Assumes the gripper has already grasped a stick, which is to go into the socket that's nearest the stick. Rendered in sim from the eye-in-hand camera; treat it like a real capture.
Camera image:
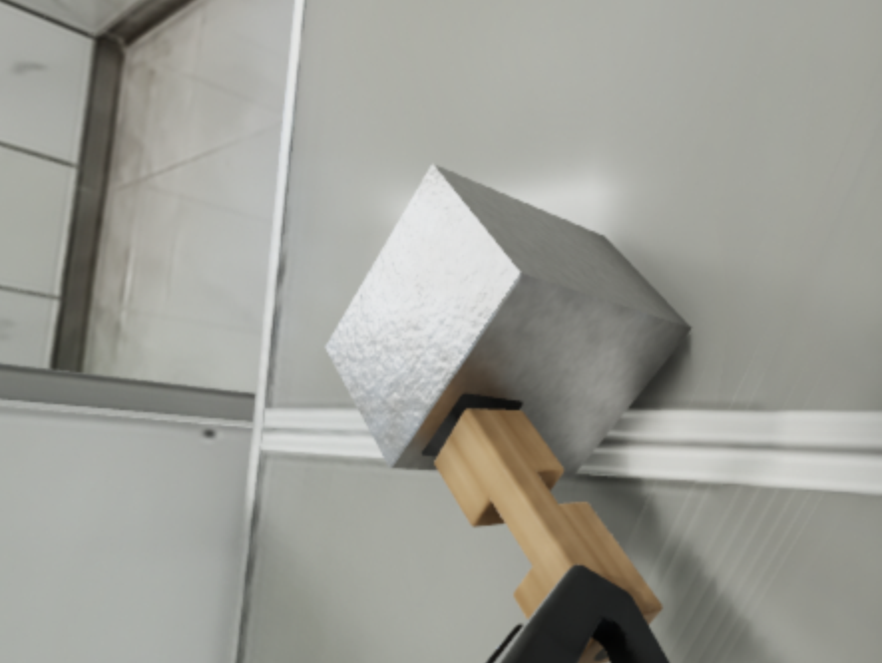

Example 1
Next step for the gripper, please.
Roll the stick 5° clockwise, as seen from its rear end. Then guide it straight in.
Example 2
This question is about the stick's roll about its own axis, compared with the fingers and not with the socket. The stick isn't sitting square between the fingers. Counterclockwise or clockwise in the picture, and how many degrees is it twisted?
Counterclockwise, 5°
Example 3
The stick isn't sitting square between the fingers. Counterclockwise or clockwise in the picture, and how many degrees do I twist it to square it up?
Clockwise, 5°
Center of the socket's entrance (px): (473, 428)
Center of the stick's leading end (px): (477, 435)
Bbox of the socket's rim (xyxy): [419, 392, 524, 459]
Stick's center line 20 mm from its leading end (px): (516, 494)
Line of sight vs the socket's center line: 55°
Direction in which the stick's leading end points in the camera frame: [-0.52, -0.66, 0.53]
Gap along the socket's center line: 2 mm
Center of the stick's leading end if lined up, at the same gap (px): (477, 434)
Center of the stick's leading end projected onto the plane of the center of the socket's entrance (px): (473, 429)
